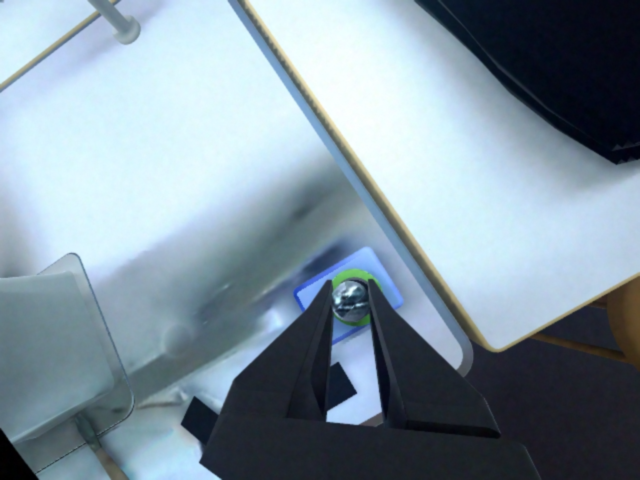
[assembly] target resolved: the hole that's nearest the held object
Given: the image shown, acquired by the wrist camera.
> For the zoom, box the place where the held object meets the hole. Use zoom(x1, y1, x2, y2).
zoom(300, 250, 400, 350)
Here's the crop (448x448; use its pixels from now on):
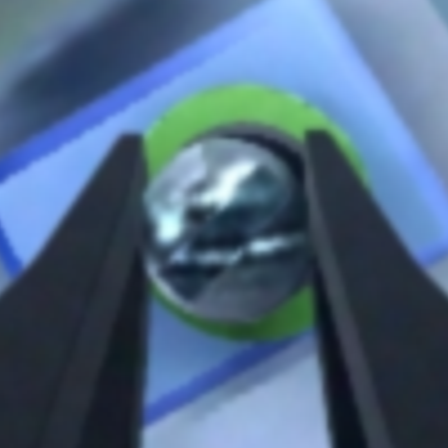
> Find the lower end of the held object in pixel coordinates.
(227, 222)
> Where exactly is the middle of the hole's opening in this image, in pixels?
(246, 213)
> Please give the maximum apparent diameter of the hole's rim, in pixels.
164
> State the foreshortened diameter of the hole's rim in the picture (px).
156
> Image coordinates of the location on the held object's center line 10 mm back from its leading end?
(225, 232)
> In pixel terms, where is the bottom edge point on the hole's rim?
(247, 294)
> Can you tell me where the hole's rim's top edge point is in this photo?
(244, 133)
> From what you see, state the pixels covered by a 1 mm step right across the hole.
6.7
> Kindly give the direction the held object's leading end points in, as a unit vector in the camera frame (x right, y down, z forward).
[0.16, 0.15, 0.98]
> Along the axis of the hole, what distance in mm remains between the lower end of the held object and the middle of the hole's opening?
Unclear from nearly end-on: roughly 2 to 18 mm. A side view would settle it.
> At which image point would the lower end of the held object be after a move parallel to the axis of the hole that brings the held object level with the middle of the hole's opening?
(226, 209)
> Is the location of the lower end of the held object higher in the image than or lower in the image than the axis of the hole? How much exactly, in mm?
0.4 mm higher
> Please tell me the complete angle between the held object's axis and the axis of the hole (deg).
3
